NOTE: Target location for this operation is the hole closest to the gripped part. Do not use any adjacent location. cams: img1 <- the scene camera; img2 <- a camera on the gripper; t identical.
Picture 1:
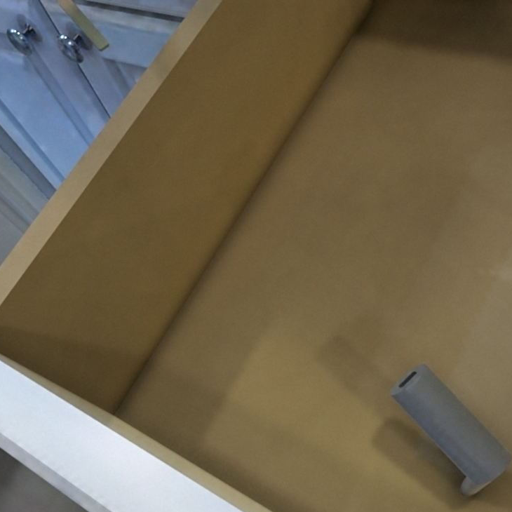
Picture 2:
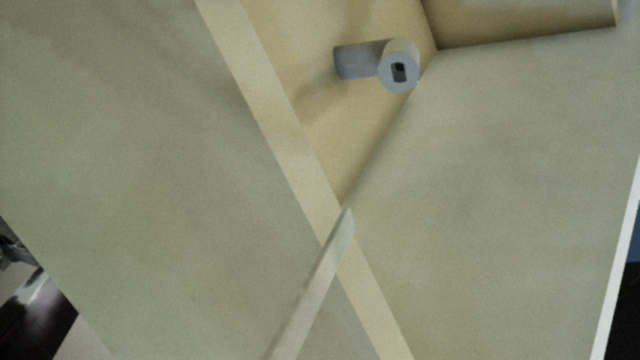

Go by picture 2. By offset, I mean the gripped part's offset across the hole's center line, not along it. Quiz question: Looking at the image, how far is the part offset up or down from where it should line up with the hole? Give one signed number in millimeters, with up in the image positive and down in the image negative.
+3 mm
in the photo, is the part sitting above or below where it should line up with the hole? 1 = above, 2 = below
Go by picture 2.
1
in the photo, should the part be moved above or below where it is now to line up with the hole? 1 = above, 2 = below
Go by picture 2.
2
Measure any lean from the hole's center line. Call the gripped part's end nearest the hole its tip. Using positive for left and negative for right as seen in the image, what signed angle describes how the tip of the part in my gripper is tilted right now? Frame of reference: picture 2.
-5°
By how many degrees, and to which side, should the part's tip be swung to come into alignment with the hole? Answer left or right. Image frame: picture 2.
5 degrees, left
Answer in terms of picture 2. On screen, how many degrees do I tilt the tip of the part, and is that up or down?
3°, up
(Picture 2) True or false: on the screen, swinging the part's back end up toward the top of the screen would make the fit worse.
True
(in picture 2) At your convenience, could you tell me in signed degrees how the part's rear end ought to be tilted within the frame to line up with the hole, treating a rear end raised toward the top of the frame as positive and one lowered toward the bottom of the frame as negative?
-3°
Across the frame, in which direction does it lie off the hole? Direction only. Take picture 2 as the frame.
left
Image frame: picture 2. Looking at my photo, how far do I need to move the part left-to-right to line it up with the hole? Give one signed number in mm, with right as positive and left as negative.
+5 mm
